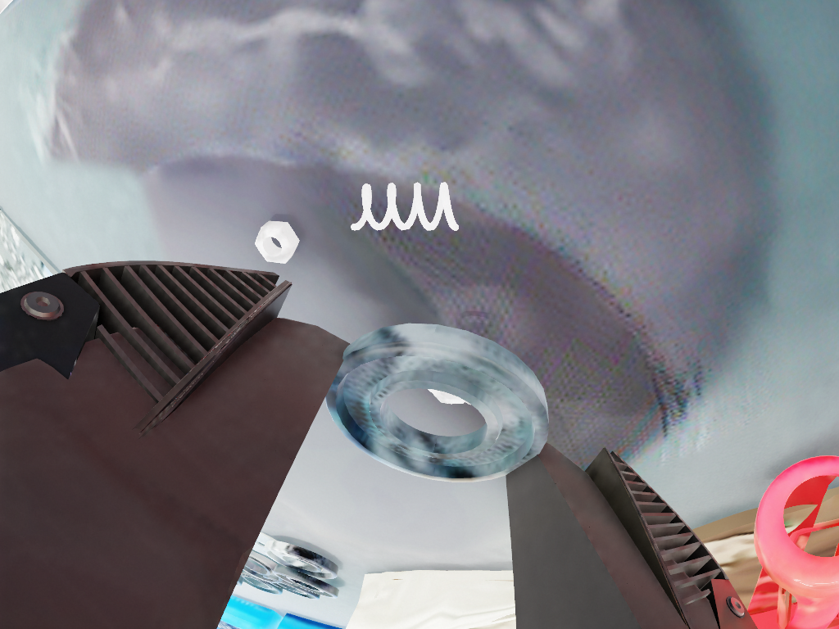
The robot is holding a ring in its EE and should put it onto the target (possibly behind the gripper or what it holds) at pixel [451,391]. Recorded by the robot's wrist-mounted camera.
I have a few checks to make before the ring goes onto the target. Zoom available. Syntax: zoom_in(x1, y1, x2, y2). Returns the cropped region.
zoom_in(300, 230, 630, 560)
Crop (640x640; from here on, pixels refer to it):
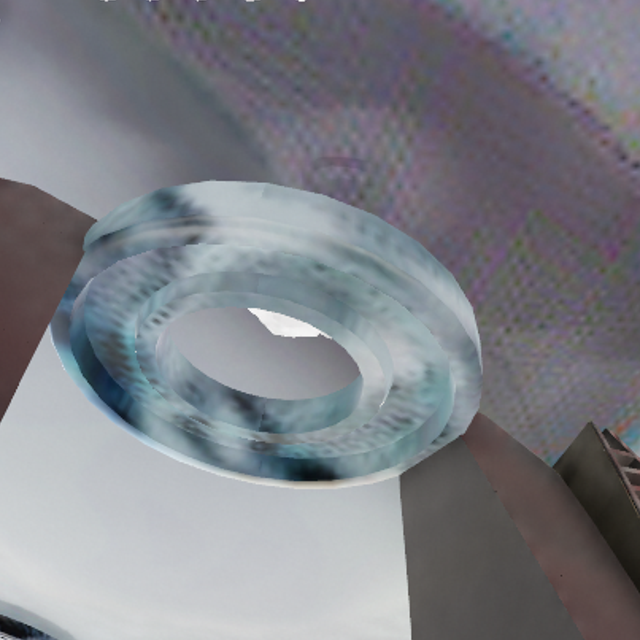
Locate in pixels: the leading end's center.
[266, 341]
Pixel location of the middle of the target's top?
[293, 313]
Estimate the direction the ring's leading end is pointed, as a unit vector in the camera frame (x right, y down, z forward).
[0.22, -0.63, 0.74]
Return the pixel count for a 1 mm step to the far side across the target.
5.9
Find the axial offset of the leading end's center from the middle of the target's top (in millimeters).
5.4
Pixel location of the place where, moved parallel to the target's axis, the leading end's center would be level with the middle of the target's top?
[274, 307]
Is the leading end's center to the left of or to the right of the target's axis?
Left
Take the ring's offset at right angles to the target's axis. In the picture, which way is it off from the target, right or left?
left
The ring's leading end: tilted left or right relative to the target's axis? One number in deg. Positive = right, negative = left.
1
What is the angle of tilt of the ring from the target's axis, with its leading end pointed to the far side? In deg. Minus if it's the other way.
-5
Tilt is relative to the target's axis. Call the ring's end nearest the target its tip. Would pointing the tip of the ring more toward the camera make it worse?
Yes
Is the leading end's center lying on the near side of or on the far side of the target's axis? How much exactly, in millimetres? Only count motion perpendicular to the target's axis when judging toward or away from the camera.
0.3 mm to the near side
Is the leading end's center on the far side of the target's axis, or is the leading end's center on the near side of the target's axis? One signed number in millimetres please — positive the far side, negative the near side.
-0.3
